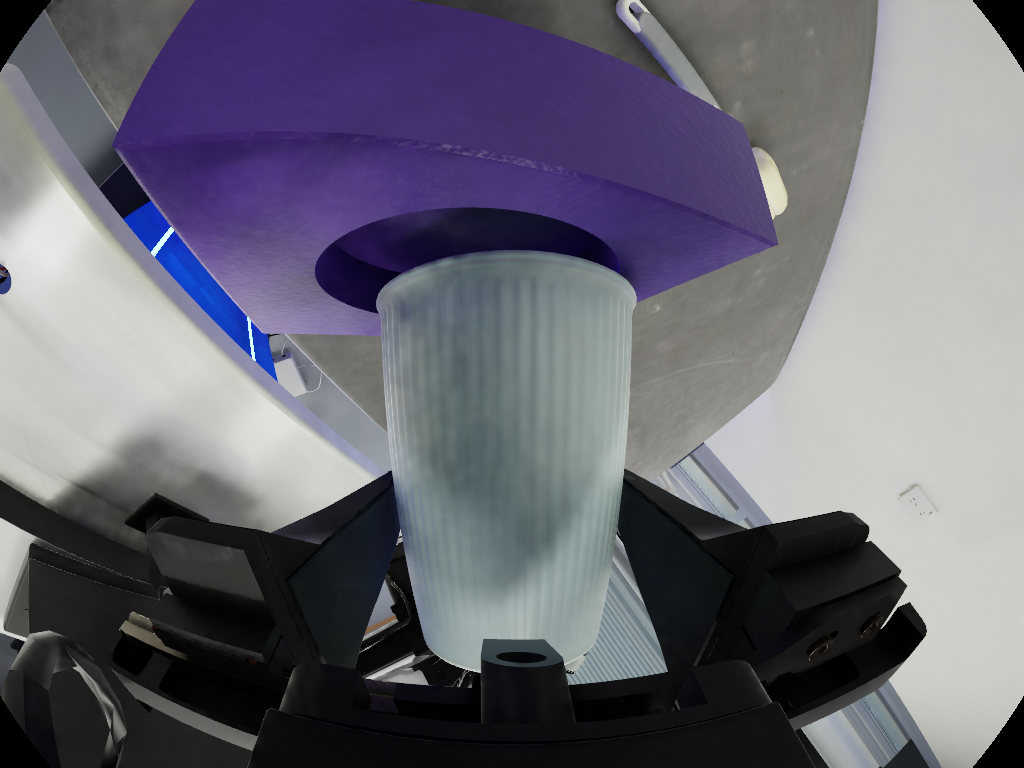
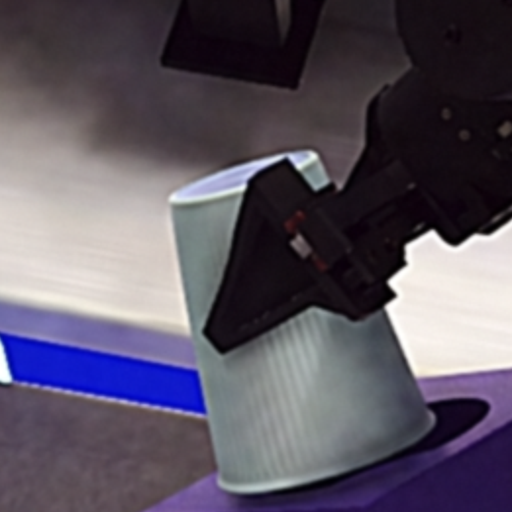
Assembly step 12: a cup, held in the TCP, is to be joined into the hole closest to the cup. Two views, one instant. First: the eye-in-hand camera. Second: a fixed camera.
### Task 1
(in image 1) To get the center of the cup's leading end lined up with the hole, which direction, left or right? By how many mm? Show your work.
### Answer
Leading end at (505, 306), hole at (465, 283)
Gap along the axis ≈ 3.7 mm
Pushed straight in, it lands at (504, 296)
Its miss has a component of 38.8 px right
Scale that way ≈ 3.23 px/mm
Offset = 38.8 / 3.23 = 12.0 mm
Final answer: Left, 12.0 mm
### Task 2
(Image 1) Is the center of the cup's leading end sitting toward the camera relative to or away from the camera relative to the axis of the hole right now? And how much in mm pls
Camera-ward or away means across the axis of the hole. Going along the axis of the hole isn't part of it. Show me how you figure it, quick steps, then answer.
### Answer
Image 1: leading end at (505, 306), hole at (465, 283)
Image 2: leading end at (328, 452), hole at (374, 444)
Let g be the gap along the axis, d the offset away from image 1's camera, and s the offset to the right in image 1
s ≈ 12.0 mm
In image 1 it looks 7.5 mm out along the axis: 0.94 g + 0.33 d - 0.02 s = 7.5
In image 2 it looks -17.1 mm across the axis (right is positive): -0.84 d - 0.54 s = -17.1
Solving: g = 3.8 mm, d = 12.6 mm
Final answer: Away, 12.6 mm
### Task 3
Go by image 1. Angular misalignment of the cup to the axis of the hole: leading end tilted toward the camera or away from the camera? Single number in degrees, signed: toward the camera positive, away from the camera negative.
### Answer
-3
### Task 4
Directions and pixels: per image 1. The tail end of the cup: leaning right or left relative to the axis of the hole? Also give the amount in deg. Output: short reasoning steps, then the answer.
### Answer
Leading end at (505, 306)
50 mm back along its center line: (507, 464)
If it were straight, that would be at (508, 463)
The difference has a component of 2.2 px left
At about 3.24 px/mm, that's 2.2 / 3.24 = 0.7 mm
Its tail end leans asin(0.7 / 50) = 1° that way, so its leading end points right
Final answer: Left, 1 degree
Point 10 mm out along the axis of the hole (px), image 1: (465, 316)
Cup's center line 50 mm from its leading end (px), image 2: (289, 324)
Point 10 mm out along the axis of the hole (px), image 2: (365, 419)
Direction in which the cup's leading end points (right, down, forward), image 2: [0.29, 0.92, 0.27]
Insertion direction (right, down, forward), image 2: [0.34, 0.91, 0.25]
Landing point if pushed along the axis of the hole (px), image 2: (331, 462)
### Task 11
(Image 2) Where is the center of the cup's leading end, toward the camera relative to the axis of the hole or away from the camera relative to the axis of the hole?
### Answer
Toward
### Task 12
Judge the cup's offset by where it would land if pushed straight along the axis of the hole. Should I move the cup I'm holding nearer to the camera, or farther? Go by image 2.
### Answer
I should move it farther.
